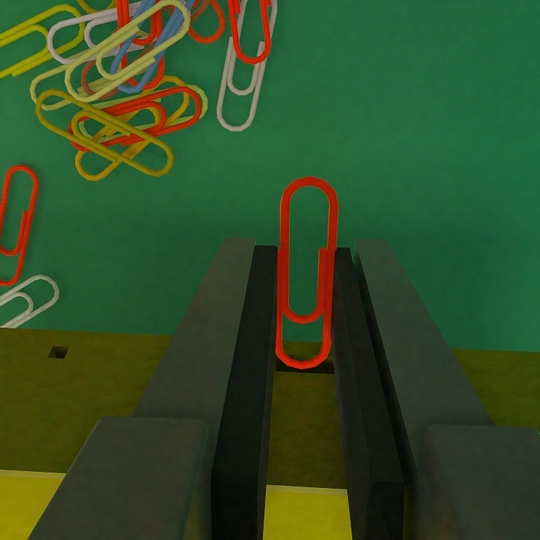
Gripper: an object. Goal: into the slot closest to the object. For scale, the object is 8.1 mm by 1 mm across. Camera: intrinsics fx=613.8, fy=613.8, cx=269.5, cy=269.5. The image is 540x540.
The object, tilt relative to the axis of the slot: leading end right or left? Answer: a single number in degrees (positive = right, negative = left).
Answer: 1
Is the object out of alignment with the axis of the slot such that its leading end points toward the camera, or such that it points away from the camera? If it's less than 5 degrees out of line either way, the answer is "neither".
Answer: Toward
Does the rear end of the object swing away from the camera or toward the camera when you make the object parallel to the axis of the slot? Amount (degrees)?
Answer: Toward, 12 degrees
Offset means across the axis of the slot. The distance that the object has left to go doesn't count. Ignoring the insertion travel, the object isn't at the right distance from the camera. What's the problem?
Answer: It's too close to the camera.
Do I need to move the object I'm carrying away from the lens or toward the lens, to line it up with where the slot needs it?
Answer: I need to move it away from the lens.
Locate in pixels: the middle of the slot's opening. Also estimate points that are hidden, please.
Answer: (308, 364)
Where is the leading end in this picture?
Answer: (301, 369)
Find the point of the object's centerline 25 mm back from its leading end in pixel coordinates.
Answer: (306, 197)
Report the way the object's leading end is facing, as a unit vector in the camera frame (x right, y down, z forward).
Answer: [0.00, 0.92, 0.40]
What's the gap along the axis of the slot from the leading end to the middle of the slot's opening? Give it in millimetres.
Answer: 2.8 mm
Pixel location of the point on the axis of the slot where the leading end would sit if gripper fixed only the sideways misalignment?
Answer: (309, 350)
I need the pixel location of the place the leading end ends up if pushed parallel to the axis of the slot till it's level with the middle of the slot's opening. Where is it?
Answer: (300, 383)
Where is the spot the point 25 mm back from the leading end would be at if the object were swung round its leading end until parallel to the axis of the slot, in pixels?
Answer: (309, 213)
